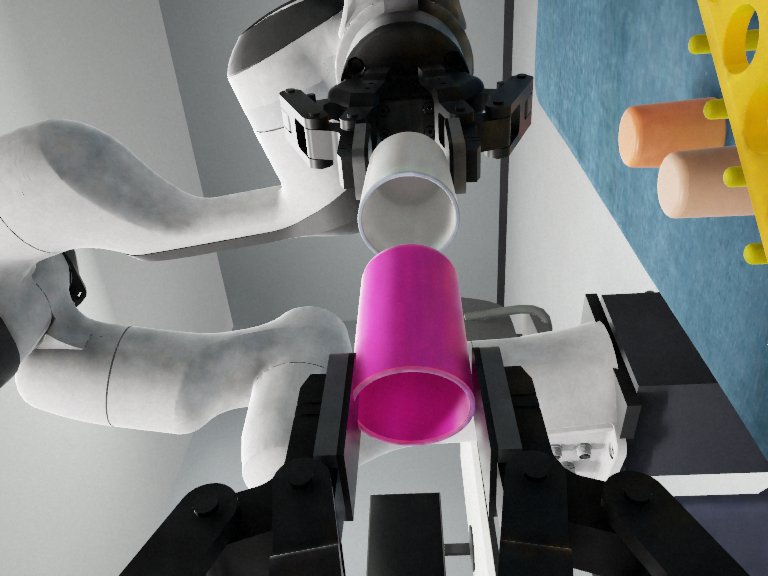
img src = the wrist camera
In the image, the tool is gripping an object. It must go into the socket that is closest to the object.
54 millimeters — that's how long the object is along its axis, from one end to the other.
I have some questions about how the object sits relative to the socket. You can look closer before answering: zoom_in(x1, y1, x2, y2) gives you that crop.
zoom_in(240, 80, 590, 430)
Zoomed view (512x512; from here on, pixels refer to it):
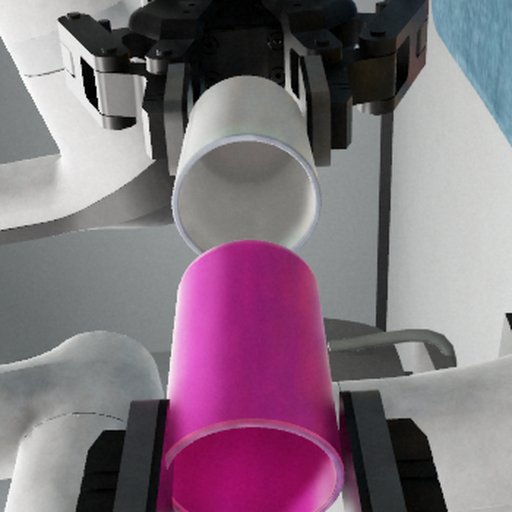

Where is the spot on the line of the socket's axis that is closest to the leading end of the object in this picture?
[249, 269]

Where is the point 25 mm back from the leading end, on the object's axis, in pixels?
[251, 370]

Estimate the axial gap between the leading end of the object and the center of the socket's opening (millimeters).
31.4 mm

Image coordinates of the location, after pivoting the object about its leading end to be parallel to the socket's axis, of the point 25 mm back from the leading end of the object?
[250, 350]

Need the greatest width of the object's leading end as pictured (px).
128 px

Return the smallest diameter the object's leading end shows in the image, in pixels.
95 px

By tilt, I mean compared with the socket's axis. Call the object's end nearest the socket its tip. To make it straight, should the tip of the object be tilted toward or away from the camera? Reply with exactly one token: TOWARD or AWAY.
AWAY

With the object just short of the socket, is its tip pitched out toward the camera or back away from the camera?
Out toward the camera

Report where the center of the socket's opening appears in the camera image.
[246, 205]

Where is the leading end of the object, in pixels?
[248, 284]

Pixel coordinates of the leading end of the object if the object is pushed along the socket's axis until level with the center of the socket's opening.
[245, 219]

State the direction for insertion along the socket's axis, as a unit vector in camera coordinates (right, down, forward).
[0.01, -0.52, 0.85]

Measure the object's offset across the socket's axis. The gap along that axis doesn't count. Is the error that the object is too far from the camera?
Yes

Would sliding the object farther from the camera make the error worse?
Yes

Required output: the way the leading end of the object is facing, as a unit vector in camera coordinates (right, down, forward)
[0.00, -0.68, 0.73]
